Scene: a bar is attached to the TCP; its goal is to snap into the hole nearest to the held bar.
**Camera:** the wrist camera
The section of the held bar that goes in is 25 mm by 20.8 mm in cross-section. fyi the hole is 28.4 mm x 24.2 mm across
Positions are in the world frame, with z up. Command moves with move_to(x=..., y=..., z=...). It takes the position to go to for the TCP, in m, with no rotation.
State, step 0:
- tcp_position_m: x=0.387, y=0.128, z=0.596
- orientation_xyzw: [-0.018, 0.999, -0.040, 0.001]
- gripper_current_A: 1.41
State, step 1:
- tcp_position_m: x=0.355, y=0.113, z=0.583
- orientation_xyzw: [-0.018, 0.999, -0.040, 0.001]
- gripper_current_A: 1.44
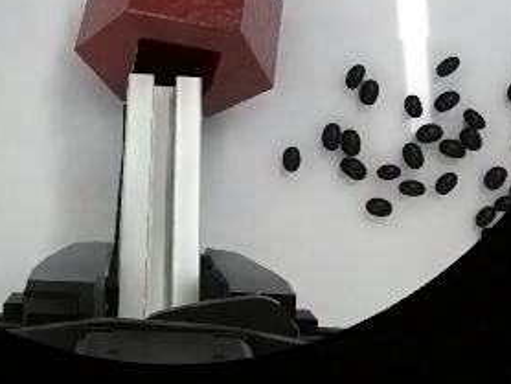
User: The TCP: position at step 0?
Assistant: x=0.387, y=0.128, z=0.596
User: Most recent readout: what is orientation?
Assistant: [-0.018, 0.999, -0.040, 0.001]
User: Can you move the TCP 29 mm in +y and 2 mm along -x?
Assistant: move_to(x=0.353, y=0.142, z=0.583)
